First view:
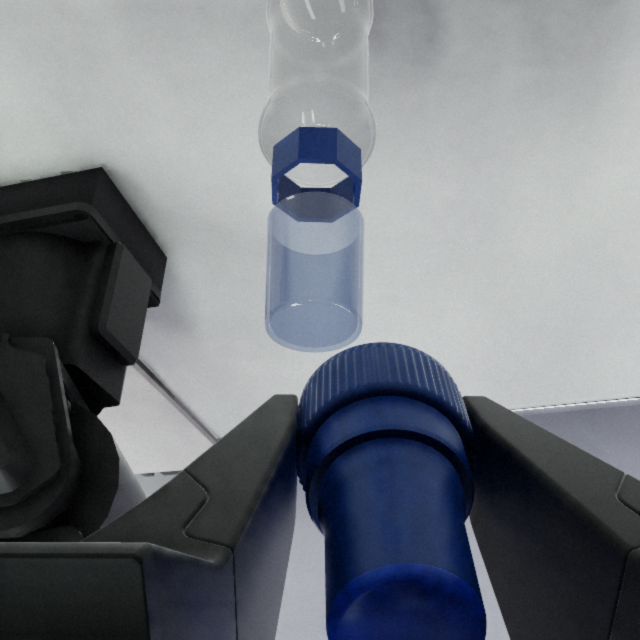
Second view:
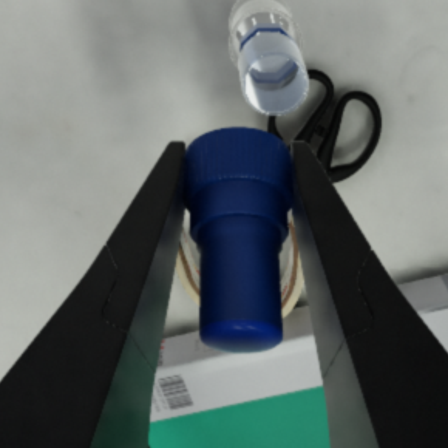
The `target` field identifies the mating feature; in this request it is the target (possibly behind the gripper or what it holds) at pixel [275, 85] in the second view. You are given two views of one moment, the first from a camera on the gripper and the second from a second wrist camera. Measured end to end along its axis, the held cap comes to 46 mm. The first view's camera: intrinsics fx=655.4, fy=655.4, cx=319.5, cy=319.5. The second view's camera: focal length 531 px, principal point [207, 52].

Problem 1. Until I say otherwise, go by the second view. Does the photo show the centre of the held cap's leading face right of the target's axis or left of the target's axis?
Left
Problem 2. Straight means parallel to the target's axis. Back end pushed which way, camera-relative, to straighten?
Toward the camera.
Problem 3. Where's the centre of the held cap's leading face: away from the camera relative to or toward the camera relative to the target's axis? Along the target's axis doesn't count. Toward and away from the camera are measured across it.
Away
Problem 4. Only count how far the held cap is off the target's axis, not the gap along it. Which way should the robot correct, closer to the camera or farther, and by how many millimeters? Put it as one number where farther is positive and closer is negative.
-11.2 mm
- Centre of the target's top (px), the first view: [313, 329]
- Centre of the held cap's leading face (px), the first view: [379, 415]
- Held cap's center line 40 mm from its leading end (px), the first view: [402, 600]
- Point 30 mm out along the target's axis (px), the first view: [310, 468]
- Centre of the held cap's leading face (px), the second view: [237, 156]
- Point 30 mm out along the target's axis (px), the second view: [283, 119]
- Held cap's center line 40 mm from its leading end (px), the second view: [240, 316]
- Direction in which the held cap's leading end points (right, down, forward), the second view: [0.02, -0.72, 0.69]
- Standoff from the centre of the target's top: 24.9 mm
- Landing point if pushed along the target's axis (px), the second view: [237, 123]
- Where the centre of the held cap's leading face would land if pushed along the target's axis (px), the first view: [374, 295]
